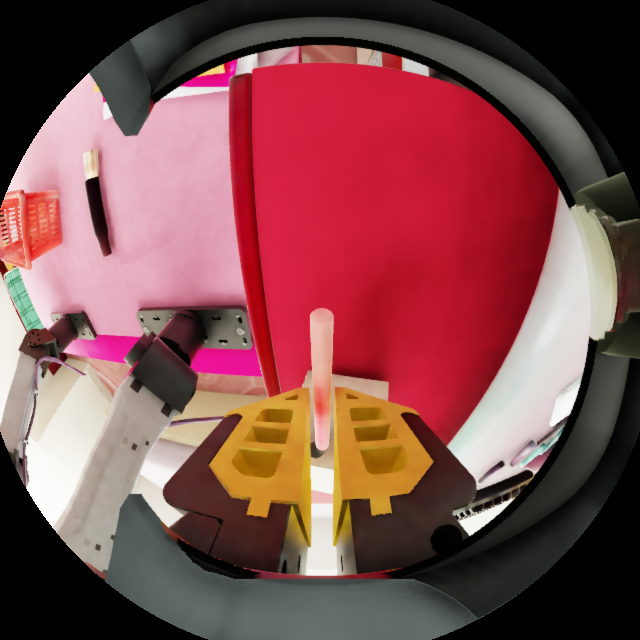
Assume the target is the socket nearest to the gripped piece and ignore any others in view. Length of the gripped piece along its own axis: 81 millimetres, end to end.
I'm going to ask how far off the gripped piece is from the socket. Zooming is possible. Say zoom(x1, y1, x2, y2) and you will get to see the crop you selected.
zoom(280, 390, 380, 490)
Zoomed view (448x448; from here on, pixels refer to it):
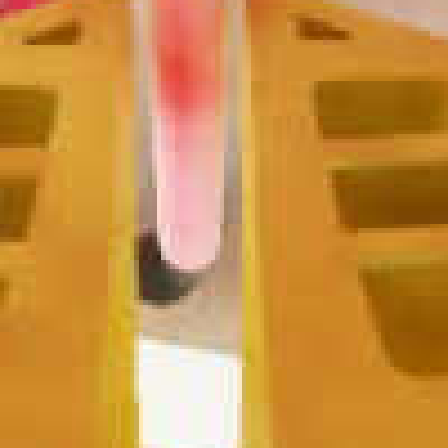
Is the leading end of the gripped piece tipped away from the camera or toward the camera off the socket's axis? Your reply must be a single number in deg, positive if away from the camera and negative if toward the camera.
-1
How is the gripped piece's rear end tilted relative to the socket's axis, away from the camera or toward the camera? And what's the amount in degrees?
Away, 1 degree
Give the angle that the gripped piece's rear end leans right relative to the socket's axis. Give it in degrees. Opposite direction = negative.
0
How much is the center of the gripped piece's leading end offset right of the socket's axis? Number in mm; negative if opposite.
+3.7
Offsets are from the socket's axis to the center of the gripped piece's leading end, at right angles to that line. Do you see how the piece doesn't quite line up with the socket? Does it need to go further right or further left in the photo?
It needs to go further left.
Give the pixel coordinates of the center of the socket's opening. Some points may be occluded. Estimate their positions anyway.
(159, 268)
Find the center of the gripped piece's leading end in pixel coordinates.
(189, 244)
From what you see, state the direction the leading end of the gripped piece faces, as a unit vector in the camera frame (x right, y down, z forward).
[0.01, 0.84, 0.54]
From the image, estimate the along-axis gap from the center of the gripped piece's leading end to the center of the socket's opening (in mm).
5.7 mm
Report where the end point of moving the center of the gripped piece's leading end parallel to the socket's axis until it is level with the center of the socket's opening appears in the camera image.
(189, 263)
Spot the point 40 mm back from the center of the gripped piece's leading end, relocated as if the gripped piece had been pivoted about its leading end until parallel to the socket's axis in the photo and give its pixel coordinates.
(190, 57)
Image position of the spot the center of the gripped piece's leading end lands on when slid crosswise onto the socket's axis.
(158, 249)
